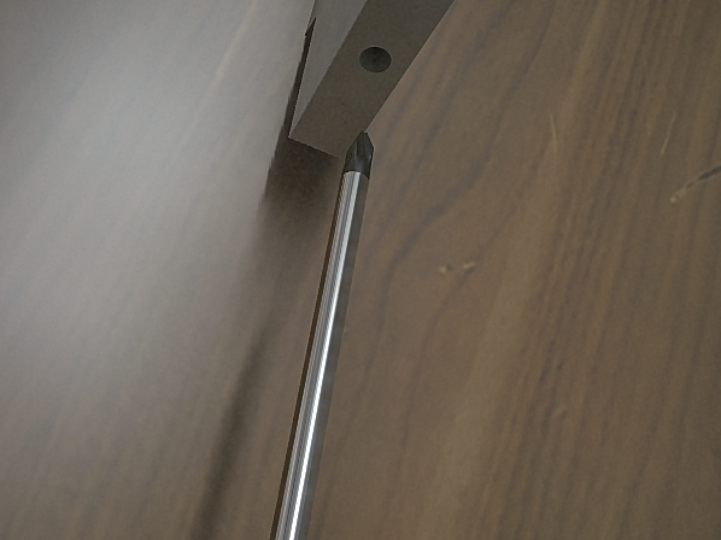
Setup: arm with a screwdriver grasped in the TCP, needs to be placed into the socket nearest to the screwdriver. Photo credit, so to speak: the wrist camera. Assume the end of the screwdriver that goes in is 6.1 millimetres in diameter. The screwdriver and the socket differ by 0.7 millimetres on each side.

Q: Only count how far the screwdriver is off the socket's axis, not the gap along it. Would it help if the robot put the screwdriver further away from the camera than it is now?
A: Yes

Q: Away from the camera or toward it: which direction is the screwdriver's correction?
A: Away from the camera.
